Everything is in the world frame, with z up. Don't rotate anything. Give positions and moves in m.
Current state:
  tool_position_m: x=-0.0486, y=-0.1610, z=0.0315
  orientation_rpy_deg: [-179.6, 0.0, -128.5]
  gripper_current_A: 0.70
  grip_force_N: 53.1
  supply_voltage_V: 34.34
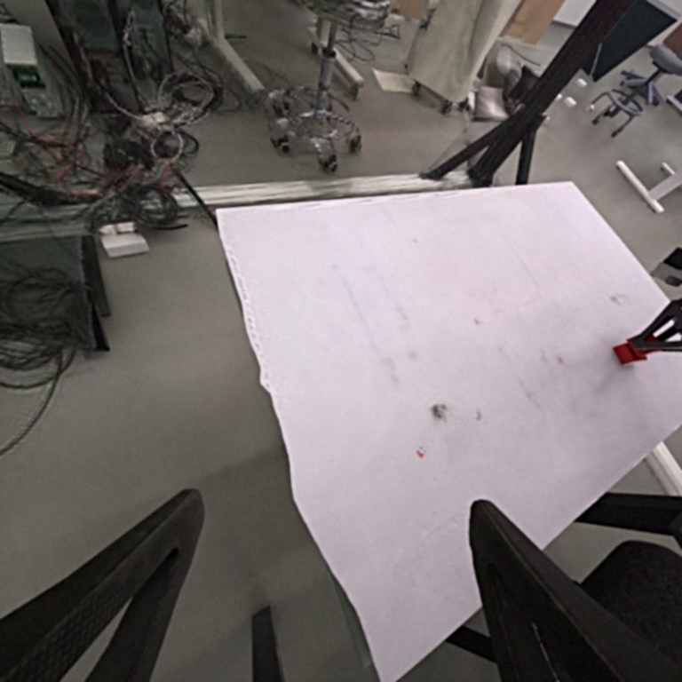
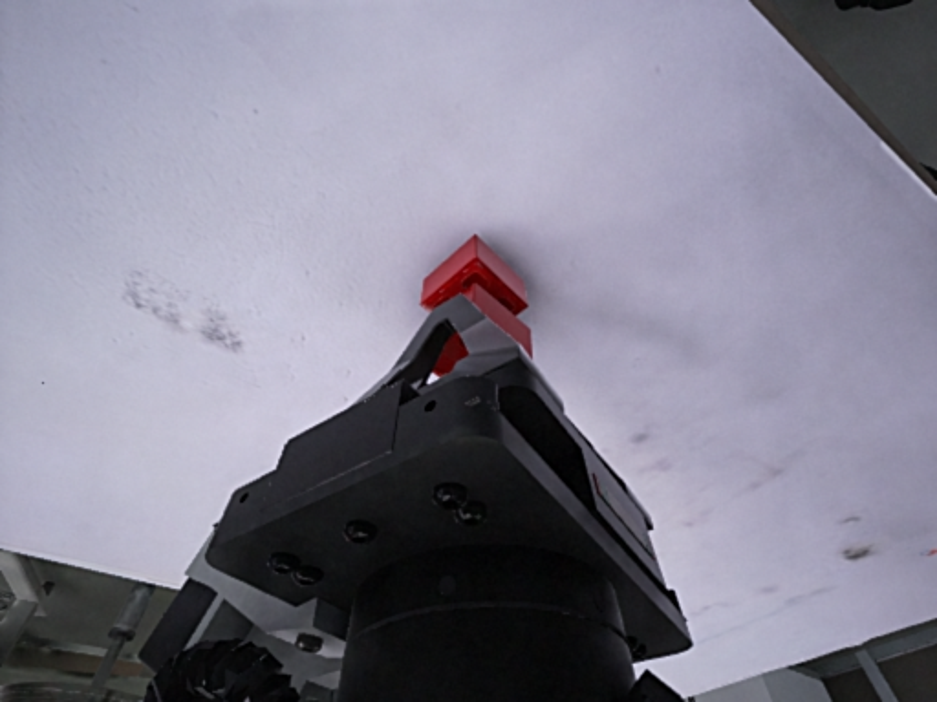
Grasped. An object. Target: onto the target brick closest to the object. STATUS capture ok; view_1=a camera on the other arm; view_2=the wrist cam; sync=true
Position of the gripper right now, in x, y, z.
x=-0.0486, y=-0.1610, z=0.0315
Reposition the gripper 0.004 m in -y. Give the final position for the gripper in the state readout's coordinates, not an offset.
x=-0.0486, y=-0.1650, z=0.0315
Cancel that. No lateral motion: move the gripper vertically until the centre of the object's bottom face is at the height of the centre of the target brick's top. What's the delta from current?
x=0.0000, y=0.0000, z=-0.0046
